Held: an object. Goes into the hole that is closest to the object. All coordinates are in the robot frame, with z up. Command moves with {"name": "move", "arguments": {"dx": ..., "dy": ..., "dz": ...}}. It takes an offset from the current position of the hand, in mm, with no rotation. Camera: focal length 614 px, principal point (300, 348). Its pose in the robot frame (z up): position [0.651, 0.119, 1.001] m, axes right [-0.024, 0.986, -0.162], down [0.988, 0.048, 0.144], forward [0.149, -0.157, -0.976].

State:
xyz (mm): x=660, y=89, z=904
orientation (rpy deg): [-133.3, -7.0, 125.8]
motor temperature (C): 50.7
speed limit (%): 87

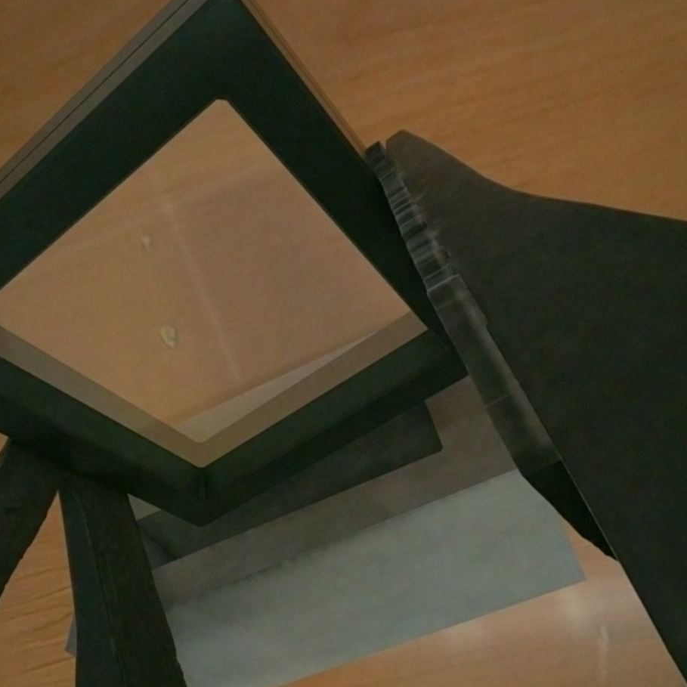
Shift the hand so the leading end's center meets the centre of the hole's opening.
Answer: {"name": "move", "arguments": {"dx": 16, "dy": -13, "dz": -4}}

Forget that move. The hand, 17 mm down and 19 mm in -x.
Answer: {"name": "move", "arguments": {"dx": -19, "dy": 0, "dz": -17}}
